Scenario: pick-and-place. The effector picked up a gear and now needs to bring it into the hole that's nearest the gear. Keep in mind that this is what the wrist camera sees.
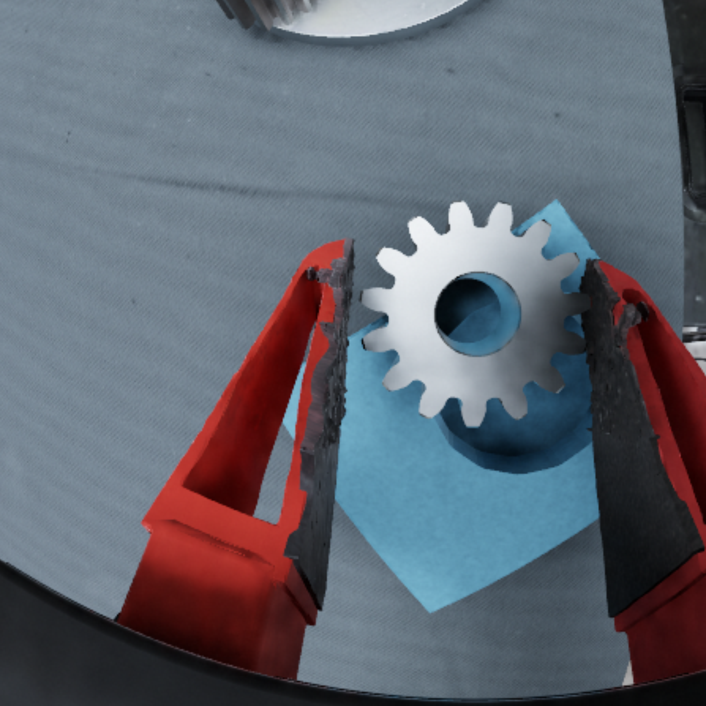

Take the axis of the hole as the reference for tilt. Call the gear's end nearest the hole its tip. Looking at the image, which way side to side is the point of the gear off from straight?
Left
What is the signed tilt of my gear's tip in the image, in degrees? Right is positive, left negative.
-2°
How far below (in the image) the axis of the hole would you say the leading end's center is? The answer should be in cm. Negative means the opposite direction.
-1.90
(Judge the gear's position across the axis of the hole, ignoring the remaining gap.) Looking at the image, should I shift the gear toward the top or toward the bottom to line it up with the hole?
Shift it toward the bottom of the image.
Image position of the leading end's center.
[467, 310]
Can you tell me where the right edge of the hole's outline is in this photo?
[616, 378]
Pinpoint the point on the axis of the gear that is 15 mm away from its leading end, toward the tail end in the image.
[473, 312]
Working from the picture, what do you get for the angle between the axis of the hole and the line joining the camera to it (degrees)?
13
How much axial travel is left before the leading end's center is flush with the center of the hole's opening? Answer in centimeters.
Can't tell exactly from nearly end-on: about 0.00 to 0.60 cm. A side view would settle it.
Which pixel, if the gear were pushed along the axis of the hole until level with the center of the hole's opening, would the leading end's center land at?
[466, 310]
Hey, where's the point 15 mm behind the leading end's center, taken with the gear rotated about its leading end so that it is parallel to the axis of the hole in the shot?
[471, 312]
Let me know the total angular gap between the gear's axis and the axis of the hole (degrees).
2
